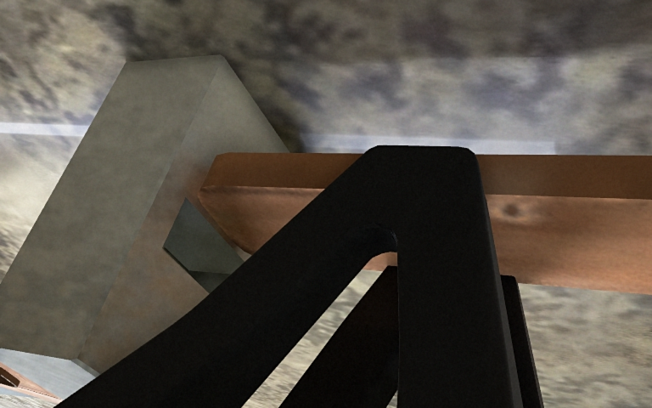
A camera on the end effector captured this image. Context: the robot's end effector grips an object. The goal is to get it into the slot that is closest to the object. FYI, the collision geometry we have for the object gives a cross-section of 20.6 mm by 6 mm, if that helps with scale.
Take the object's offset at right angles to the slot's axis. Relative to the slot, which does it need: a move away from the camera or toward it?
toward
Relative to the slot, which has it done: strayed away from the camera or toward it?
away
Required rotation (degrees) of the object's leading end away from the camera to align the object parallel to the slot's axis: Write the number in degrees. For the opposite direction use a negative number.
0
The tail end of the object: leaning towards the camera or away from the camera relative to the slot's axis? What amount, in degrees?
0°
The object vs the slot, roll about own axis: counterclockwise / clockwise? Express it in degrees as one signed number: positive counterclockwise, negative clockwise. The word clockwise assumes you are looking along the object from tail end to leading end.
-1
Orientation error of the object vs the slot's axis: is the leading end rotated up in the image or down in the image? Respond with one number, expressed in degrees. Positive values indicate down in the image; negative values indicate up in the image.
-1
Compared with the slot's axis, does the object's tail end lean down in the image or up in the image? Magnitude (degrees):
1° down
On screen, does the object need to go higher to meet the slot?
No
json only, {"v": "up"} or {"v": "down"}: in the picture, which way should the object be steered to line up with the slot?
{"v": "down"}
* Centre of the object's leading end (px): (225, 208)
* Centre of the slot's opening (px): (214, 263)
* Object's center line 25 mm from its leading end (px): (369, 215)
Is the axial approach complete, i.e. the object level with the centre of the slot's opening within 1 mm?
Yes
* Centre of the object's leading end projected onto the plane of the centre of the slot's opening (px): (224, 208)
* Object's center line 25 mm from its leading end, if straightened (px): (368, 213)
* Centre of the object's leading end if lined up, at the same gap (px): (215, 263)
